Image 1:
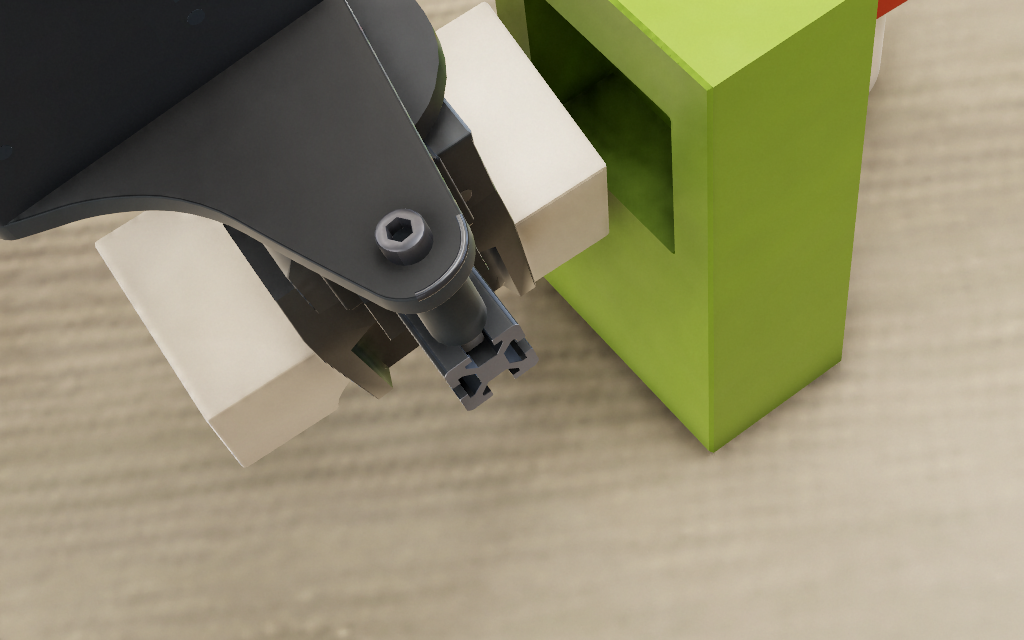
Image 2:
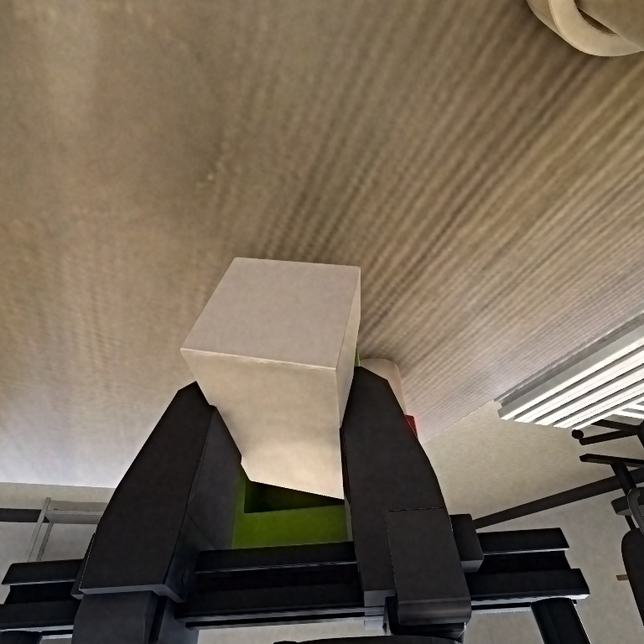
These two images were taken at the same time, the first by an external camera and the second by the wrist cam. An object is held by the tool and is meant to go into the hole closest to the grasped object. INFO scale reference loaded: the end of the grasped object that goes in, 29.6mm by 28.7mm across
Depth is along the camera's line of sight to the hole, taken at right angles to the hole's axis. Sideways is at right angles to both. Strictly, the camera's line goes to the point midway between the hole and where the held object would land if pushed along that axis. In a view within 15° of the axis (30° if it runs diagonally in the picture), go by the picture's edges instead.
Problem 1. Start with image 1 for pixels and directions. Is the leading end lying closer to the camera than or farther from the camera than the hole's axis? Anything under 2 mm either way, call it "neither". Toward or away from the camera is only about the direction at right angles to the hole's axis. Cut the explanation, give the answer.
Farther
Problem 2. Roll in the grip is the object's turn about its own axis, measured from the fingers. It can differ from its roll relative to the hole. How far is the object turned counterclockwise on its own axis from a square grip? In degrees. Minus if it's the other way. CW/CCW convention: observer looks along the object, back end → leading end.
-15
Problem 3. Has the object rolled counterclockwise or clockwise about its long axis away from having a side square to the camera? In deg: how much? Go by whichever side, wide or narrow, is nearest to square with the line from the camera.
Counterclockwise, 20°
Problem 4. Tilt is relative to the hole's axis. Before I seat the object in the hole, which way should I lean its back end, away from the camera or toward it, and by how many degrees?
Toward the camera, by 8 degrees.
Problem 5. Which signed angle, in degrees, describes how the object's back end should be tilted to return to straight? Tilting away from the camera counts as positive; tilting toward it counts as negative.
-8°
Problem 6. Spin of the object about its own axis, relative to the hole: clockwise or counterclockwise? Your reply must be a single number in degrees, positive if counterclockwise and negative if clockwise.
-15
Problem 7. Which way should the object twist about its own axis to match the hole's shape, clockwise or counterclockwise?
Counterclockwise
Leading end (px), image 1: (552, 119)
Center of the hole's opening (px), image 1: (599, 119)
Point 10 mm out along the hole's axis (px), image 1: (542, 156)
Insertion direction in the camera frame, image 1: [0.80, -0.54, 0.26]
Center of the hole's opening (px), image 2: (295, 456)
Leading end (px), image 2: (308, 446)
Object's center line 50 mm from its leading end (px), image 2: (286, 344)
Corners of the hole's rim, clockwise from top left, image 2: (250, 416), (340, 406), (348, 504), (243, 513)
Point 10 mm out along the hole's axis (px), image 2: (288, 446)
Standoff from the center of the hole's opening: 0.44 cm
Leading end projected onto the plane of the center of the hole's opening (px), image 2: (310, 450)
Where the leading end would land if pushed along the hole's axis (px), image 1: (577, 103)
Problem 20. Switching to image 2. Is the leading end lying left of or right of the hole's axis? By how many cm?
Right, 0.52 cm
